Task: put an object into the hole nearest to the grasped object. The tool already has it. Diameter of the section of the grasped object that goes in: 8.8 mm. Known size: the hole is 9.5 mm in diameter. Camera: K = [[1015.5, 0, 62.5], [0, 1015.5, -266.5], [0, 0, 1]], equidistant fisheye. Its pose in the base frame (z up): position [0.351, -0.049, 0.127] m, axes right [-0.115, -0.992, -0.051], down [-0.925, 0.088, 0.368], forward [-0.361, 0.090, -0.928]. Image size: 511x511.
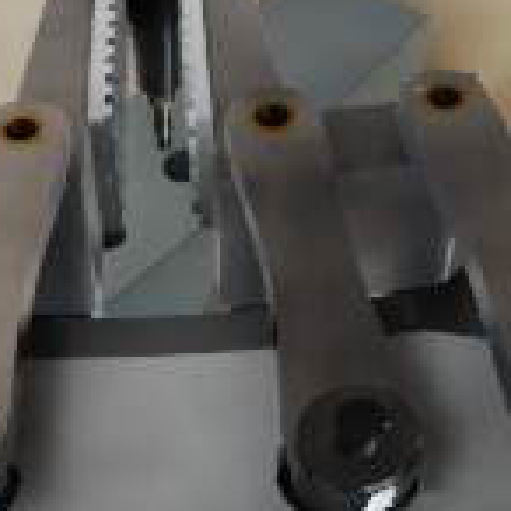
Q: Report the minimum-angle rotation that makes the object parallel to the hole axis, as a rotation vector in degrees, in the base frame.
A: [0, 1, 0]

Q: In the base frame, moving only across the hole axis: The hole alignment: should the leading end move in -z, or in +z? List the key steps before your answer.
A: Move right ≈ 4.0 mm, along [0.00, -1.00, -0.02]
Move away from the camera ≈ -3.0 mm, along [0.00, 0.02, -1.00]
z: 4.0 × -0.02 + -3.0 × -1.0 = 2.9 mm
So: +z

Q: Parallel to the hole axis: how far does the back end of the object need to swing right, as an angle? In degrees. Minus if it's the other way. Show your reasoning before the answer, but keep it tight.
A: Leading end at (164, 148)
30 mm back along its center line: (155, 31)
If it were straight, that would be at (155, 30)
The difference has a component of 0.9 px right
At about 5.64 px/mm, that's 0.9 / 5.64 = 0.2 mm
Its back end leans asin(0.2 / 30) = 0° that way
So: 0

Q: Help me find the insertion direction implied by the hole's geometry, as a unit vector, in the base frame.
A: [-1.00, 0.00, 0.00]

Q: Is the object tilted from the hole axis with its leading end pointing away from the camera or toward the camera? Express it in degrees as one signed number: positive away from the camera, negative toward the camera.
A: 1

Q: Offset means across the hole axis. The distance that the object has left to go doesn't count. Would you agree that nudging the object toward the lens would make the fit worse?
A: No

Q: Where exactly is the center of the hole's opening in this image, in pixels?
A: (187, 165)

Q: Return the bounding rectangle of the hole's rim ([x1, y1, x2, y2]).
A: [162, 148, 211, 182]

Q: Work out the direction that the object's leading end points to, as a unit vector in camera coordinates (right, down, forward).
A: [0.11, 0.92, 0.37]

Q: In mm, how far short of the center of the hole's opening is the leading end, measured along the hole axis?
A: 2.2 mm

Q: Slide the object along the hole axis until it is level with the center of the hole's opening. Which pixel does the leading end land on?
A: (165, 156)

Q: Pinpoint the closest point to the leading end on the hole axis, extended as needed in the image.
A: (186, 157)

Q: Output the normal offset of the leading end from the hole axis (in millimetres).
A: 5.0 mm
